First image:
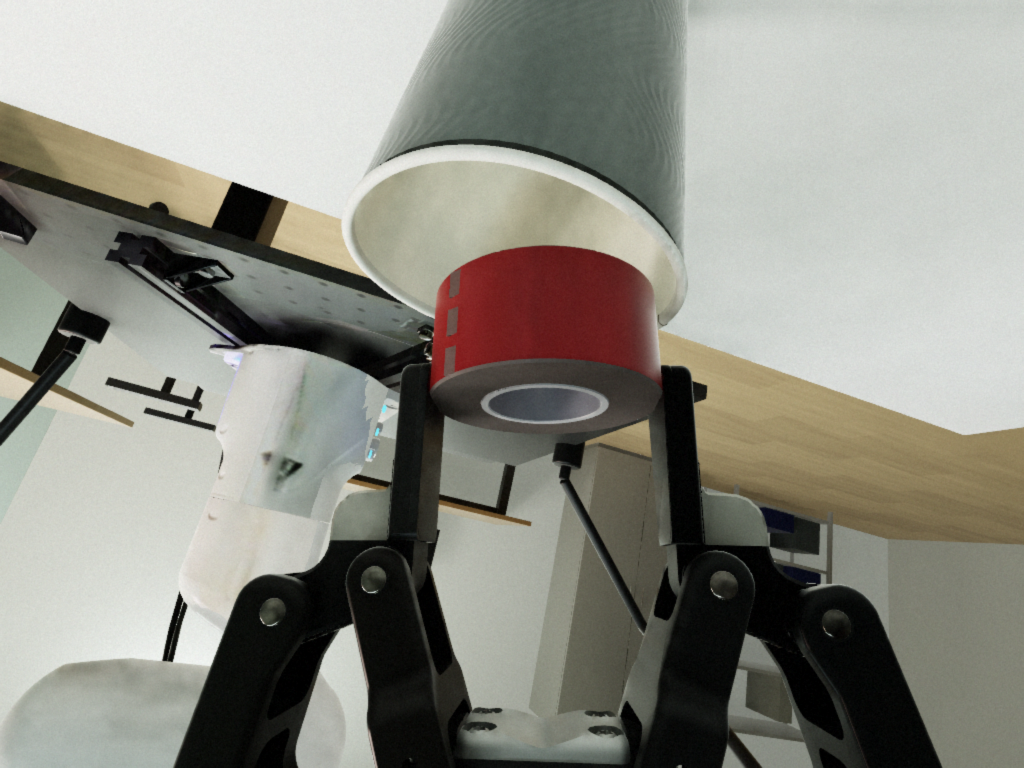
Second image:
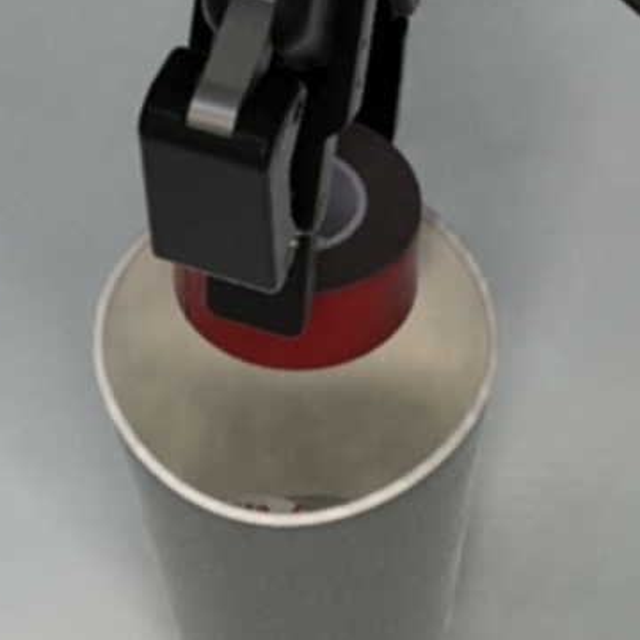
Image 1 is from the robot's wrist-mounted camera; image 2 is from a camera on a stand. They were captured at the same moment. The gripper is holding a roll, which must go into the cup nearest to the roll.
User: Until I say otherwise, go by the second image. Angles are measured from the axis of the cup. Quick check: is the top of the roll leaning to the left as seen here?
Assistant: No.
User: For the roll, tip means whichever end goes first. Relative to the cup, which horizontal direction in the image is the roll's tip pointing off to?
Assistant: Left
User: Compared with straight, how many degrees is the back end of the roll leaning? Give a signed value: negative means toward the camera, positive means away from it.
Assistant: +10.5°
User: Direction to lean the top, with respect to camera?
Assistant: Toward the camera.
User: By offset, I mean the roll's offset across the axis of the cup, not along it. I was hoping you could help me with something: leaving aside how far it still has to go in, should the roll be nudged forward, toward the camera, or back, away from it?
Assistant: forward
